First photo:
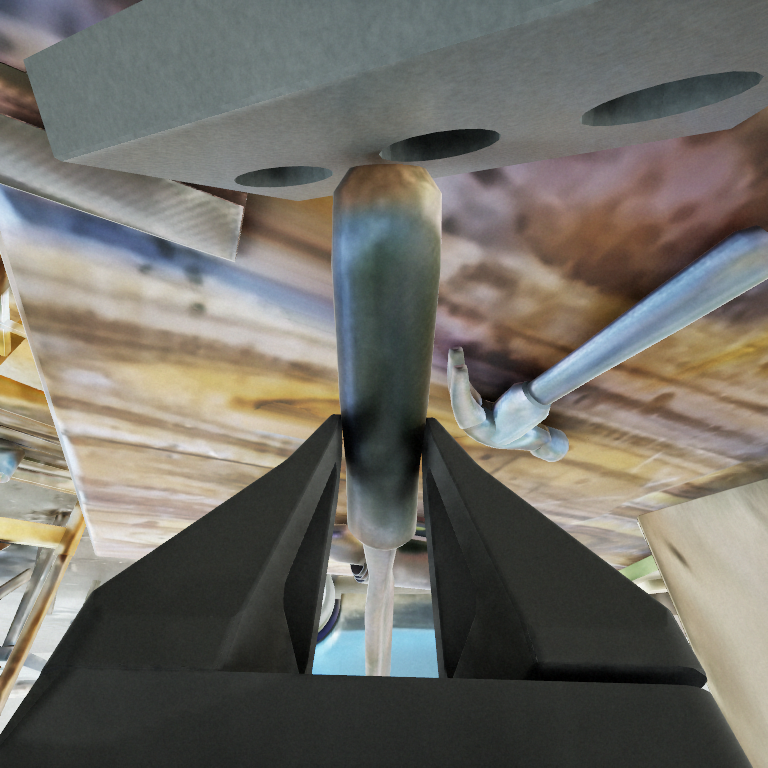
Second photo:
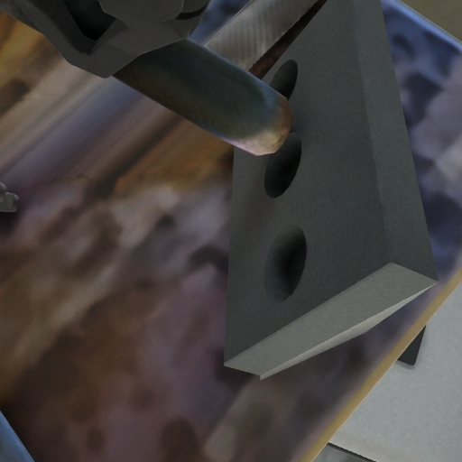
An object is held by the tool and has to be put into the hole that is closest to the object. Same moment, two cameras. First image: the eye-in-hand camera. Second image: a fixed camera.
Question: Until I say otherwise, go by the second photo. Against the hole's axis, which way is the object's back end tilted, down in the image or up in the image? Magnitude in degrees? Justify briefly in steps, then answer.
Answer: Leading end at (280, 132)
50 mm back along its center line: (164, 65)
If it were straight, that would be at (162, 74)
The difference has a component of 9.4 px up in the image
At about 2.94 px/mm, that's 9.4 / 2.94 = 3.2 mm
Its back end leans asin(3.2 / 50) = 4° that way, so its leading end points down in the image
=> up, 4 degrees
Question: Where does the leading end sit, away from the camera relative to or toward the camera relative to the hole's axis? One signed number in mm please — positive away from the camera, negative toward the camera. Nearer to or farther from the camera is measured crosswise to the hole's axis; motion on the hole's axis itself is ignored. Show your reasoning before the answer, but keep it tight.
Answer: The second photo: leading end at (280, 132), hole at (282, 164)
The first photo: leading end at (387, 170), hole at (438, 147)
Let g be the gap along the axis, d the offset away from the second photo's camera, and s the offset downward in the second photo
s ≈ -10.7 mm
In the second photo it looks 5.7 mm out along the axis: 0.9 g + 0.44 d + 0.01 s = 5.7
In the first photo it looks -12.2 mm across the axis (right is positive): -0.6 d + 0.8 s = -12.2
Solving: g = 3.5 mm, d = 6.1 mm
=> 6.1
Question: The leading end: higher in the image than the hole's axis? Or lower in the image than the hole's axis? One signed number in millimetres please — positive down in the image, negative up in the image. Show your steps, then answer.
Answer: Leading end at (280, 132), hole at (282, 164)
Gap along the axis ≈ 3.6 mm
Pushed straight in, it lands at (288, 136)
Its miss has a component of 28.7 px up in the image
Scale that way ≈ 2.67 px/mm
Offset = 28.7 / 2.67 = 10.7 mm
=> -10.7
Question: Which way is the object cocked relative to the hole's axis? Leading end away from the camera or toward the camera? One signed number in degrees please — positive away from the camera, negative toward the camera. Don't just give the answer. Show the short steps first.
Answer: Leading end at (280, 132)
50 mm back along its center line: (164, 65)
If it were straight, that would be at (162, 74)
The difference has a component of 2.7 px away from the camera
At about 0.57 px/mm, that's 2.7 / 0.57 = 4.7 mm
Its back end leans asin(4.7 / 50) = 5° that way, so its leading end points toward the camera
=> -5
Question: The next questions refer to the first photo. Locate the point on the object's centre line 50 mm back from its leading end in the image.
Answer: (383, 368)
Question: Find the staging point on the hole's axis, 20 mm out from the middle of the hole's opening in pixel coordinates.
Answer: (441, 238)
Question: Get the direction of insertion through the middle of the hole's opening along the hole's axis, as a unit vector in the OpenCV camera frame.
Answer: [-0.09, -0.94, -0.32]
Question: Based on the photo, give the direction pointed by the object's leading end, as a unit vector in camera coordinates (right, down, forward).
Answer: [0.01, -0.93, -0.37]
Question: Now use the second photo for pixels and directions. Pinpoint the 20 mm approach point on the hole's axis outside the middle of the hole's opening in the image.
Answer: (237, 144)
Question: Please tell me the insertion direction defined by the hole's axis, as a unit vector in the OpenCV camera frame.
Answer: [0.85, 0.33, 0.40]
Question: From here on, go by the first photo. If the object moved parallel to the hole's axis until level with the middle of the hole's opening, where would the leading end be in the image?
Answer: (385, 152)
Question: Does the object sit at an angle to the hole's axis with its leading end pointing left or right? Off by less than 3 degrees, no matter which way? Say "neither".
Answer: right
